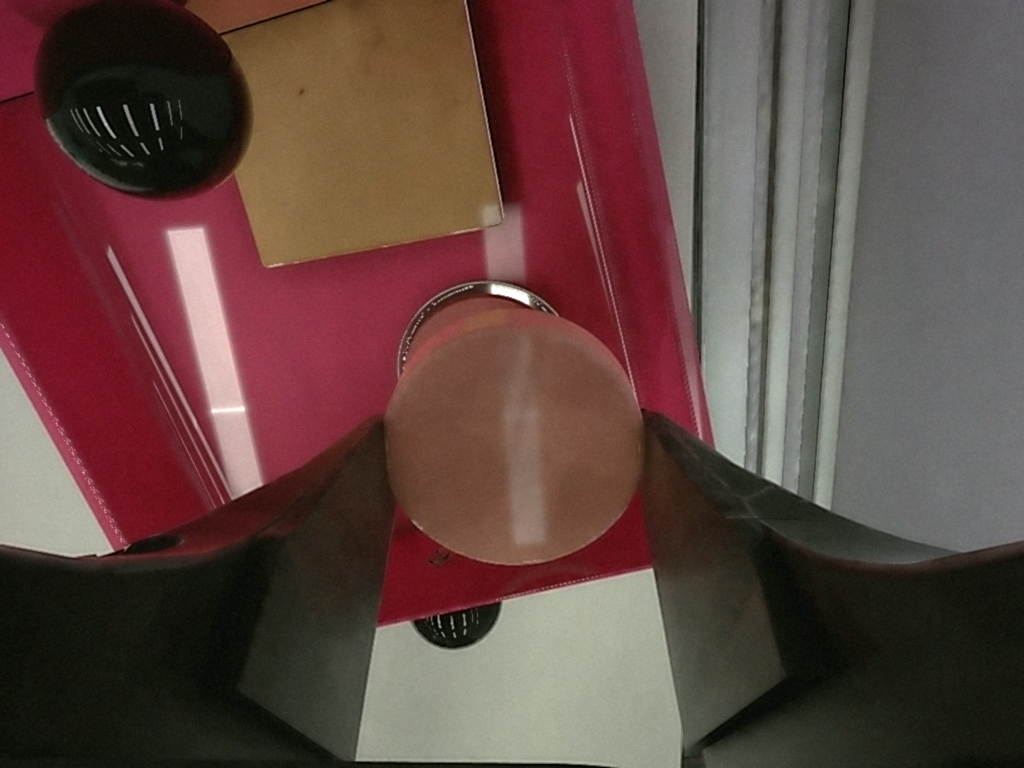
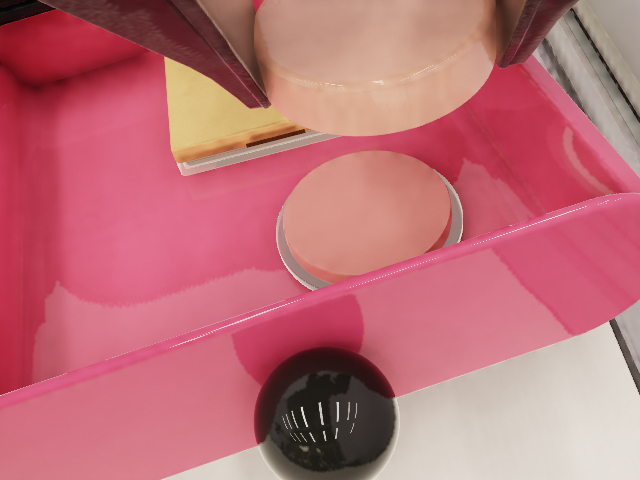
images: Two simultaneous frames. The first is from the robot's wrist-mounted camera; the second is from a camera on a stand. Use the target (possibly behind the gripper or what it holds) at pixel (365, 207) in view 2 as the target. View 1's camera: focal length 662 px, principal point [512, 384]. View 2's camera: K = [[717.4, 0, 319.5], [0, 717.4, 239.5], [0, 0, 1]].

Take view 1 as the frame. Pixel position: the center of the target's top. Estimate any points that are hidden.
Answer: [486, 377]

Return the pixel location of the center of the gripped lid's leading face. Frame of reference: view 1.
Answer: [513, 428]

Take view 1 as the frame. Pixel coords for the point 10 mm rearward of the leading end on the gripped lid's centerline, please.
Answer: [513, 447]

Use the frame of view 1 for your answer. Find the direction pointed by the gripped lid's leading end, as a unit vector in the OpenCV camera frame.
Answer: [0.02, -0.34, 0.94]

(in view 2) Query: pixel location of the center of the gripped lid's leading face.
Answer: [376, 57]

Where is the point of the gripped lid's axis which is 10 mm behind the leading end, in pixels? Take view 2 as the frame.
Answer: [371, 21]

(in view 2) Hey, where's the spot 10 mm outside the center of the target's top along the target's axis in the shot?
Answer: [360, 182]

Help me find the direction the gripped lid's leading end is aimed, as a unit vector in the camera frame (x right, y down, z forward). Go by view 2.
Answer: [0.17, 0.64, 0.75]

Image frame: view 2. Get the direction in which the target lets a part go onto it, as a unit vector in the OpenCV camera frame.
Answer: [0.17, 0.64, 0.75]

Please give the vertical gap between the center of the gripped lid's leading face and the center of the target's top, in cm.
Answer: 4.70 cm

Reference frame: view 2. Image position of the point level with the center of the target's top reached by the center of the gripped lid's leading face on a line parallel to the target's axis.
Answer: [393, 193]

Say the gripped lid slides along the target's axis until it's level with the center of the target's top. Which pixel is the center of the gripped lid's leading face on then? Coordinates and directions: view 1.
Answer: [515, 364]

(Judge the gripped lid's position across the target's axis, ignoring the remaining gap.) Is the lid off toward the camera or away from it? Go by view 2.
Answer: away

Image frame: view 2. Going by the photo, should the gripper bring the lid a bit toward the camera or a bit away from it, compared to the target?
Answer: A bit toward the camera, 3.8 mm.

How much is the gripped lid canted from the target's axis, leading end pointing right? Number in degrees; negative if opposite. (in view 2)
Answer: 0
